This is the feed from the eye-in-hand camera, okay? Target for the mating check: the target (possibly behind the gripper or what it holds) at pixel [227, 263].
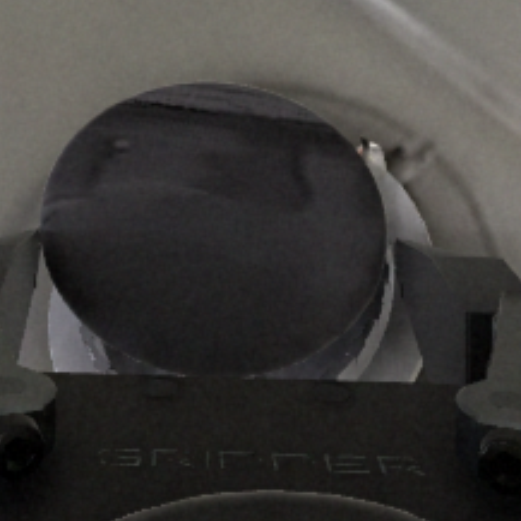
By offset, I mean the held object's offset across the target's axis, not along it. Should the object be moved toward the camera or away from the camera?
toward the camera
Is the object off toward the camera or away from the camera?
away from the camera
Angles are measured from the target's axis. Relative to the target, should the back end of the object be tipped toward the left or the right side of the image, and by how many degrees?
Toward the left side, 16 degrees
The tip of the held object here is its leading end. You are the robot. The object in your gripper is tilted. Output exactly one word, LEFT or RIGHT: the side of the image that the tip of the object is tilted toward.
LEFT
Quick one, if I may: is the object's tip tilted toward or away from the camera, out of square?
Toward
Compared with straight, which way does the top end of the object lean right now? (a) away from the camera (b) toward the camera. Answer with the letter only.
a
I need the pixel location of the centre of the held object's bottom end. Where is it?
(212, 219)
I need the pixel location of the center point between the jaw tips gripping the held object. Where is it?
(212, 245)
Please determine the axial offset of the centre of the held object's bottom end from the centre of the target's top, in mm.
11 mm
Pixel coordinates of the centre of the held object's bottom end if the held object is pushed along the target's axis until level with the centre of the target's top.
(224, 248)
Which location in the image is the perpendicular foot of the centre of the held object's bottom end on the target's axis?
(215, 234)
